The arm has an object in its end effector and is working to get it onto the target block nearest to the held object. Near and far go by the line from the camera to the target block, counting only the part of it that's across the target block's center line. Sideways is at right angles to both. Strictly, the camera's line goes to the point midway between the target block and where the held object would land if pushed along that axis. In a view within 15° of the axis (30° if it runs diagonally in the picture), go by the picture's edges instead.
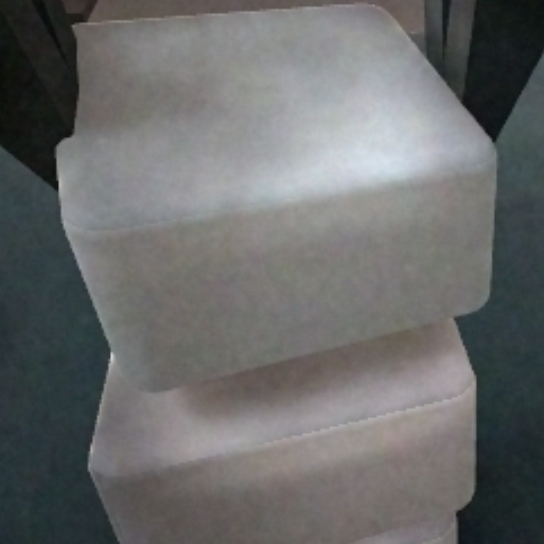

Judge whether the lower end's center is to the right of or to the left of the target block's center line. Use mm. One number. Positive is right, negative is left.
1.6
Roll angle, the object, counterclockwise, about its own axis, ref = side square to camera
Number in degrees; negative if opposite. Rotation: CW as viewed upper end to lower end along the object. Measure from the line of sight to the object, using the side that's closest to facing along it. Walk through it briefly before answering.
Across its lower end, its midline runs from x=108, y=280 to x=439, y=210
Square to the camera, that would run from x=108, y=266 to x=445, y=221
So it's rolled about 7° counterclockwise
Answer: 7
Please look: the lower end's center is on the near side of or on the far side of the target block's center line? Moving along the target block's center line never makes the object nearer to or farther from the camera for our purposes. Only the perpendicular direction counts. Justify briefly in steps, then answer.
Lower end at x=287, y=242, target block at x=285, y=320
Gap along the axis ≈ 7.9 mm
Pushed straight on, it lands at x=295, y=293
Its miss has a component of 25.4 px to the far side
Scale that way ≈ 4.72 px/mm
Offset = 25.4 / 4.72 = 5.4 mm
Answer: far side
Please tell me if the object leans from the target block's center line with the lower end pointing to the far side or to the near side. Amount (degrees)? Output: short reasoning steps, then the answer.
If it were straight, the object would be seen about 57° from end-on
It's seen about 51° from end-on
Its upper end leans 57 - 51 = 6° to the near side, so its lower end points to the far side
Answer: 6 deg to the far side
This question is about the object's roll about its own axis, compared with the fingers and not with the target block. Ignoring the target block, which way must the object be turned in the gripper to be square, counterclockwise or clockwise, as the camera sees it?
It must be turned clockwise in the gripper.
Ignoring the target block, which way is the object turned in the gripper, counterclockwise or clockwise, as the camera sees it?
It's turned counterclockwise in the gripper.
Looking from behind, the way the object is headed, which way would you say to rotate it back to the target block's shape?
Clockwise.
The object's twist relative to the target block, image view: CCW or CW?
CCW
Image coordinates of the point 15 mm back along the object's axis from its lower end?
x=270, y=139
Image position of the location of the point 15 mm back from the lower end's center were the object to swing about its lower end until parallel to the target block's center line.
x=270, y=132
